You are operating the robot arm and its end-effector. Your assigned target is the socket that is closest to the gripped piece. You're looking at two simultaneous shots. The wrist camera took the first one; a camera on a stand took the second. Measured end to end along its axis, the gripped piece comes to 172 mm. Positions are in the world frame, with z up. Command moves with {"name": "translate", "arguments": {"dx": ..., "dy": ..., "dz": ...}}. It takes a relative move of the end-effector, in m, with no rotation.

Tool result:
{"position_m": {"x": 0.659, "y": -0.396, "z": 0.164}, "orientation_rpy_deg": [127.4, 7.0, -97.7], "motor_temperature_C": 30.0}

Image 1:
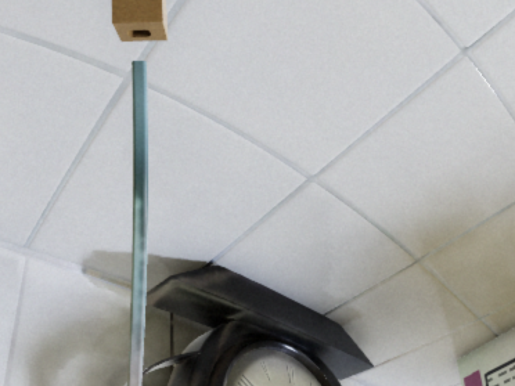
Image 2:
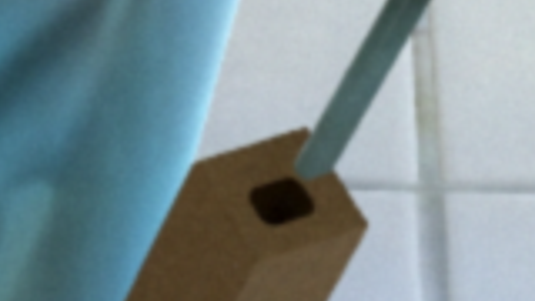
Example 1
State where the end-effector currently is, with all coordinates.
{"x": 0.659, "y": -0.396, "z": 0.164}
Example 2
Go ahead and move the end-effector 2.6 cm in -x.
{"name": "translate", "arguments": {"dx": -0.026, "dy": 0.000, "dz": 0.000}}
